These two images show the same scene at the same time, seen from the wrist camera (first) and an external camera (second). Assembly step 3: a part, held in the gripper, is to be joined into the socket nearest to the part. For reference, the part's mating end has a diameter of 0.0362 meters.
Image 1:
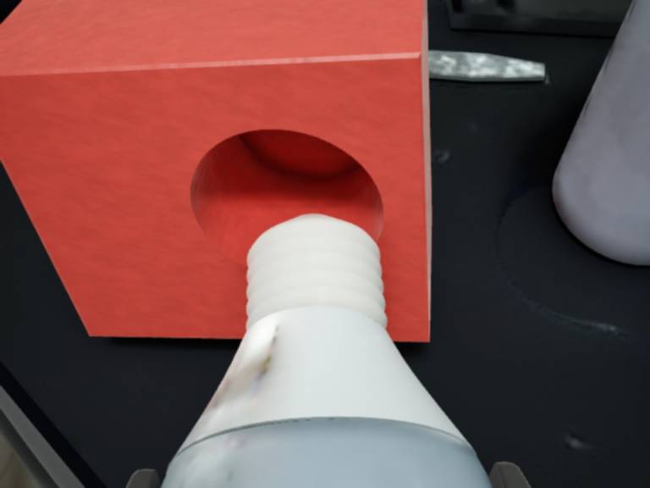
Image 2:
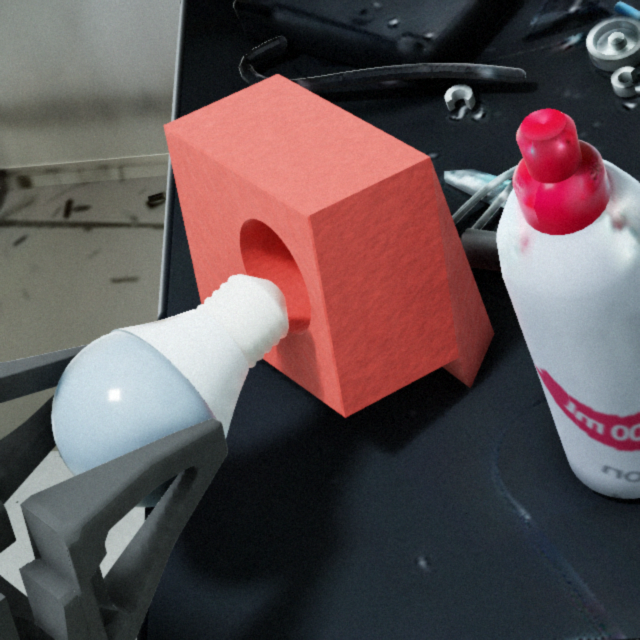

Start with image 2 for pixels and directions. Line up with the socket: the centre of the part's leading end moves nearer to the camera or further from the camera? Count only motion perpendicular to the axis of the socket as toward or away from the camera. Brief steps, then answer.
Image 2: leading end at (274, 291), socket at (274, 276)
Image 1: leading end at (312, 228), socket at (285, 211)
Let g be the gap along the axis, d the offset away from image 2's camera, and s the offset downward in image 2
s ≈ 4.1 mm
In image 2 it looks 2.2 mm out along the axis: 0.92 g + 0.4 d = 2.2
In image 1 it looks 6.0 mm across the axis (right is positive): -0.6 d + 0.8 s = 6.0
Solving: g = 4.4 mm, d = -4.5 mm
=> further
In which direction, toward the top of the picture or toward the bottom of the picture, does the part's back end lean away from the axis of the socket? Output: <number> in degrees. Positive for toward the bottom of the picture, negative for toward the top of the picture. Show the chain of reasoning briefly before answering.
Leading end at (274, 291)
50 mm back along its center line: (164, 393)
If it were straight, that would be at (141, 357)
The difference has a component of 42.5 px toward the bottom of the picture
At about 3.23 px/mm, that's 42.5 / 3.23 = 13.2 mm
Its back end leans asin(13.2 / 50) = 15° that way, so its leading end points toward the top of the picture
=> 15
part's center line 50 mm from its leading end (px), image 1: (323, 478)
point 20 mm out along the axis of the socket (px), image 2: (222, 302)
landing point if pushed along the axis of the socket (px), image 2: (285, 286)
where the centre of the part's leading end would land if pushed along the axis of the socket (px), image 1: (315, 214)
